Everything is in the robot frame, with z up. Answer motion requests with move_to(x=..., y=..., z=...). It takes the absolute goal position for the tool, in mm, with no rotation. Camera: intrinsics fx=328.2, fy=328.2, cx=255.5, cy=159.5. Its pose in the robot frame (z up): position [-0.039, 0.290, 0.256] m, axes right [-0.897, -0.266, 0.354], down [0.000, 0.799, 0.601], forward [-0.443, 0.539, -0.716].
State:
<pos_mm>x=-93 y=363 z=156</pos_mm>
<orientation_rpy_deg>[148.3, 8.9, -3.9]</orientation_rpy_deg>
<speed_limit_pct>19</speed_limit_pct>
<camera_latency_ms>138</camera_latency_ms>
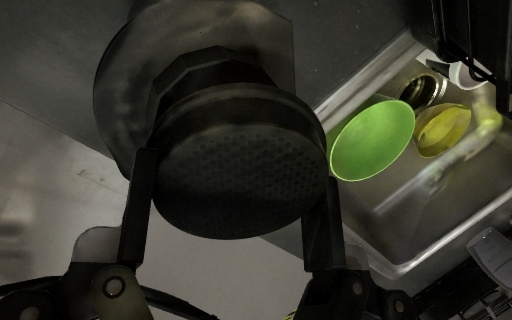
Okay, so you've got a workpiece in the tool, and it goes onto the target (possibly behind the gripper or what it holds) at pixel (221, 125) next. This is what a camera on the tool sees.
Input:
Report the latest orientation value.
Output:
[148.3, 8.9, -3.9]

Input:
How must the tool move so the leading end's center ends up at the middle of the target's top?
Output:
move_to(x=-91, y=360, z=135)

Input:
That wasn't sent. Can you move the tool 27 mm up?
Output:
move_to(x=-93, y=363, z=183)
